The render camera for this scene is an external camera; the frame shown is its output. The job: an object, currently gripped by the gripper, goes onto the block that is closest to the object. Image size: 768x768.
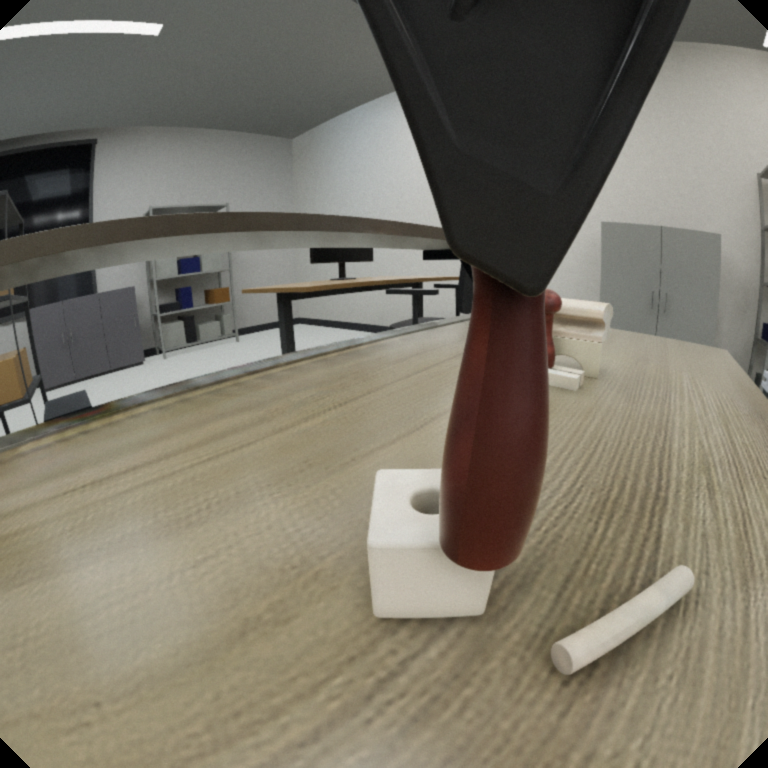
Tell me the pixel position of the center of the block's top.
(432,499)
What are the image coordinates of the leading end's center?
(480,542)
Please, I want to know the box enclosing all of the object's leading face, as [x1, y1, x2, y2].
[438, 516, 522, 573]
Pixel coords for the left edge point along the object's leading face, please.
(438,539)
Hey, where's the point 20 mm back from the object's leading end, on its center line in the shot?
(494,459)
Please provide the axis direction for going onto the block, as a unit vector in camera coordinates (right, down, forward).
[0.03, 0.95, 0.32]
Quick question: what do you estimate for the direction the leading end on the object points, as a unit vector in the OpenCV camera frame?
[0.01, 0.95, 0.32]
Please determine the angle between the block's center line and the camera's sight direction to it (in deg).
53
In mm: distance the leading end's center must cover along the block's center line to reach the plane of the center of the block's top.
0.3 mm
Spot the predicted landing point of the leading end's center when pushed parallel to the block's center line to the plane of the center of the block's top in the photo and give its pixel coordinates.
(480,543)
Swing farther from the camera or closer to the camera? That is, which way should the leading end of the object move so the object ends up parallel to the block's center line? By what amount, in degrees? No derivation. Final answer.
0°
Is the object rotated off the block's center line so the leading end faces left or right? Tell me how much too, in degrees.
1° left
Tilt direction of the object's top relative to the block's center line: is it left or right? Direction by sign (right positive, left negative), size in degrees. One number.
+1
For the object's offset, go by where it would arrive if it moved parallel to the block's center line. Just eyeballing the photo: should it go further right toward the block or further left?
It should go further left.
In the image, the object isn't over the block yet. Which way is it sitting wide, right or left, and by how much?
Right, 11.6 mm
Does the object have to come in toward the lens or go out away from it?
out
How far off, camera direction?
14.1 mm too close to the camera.
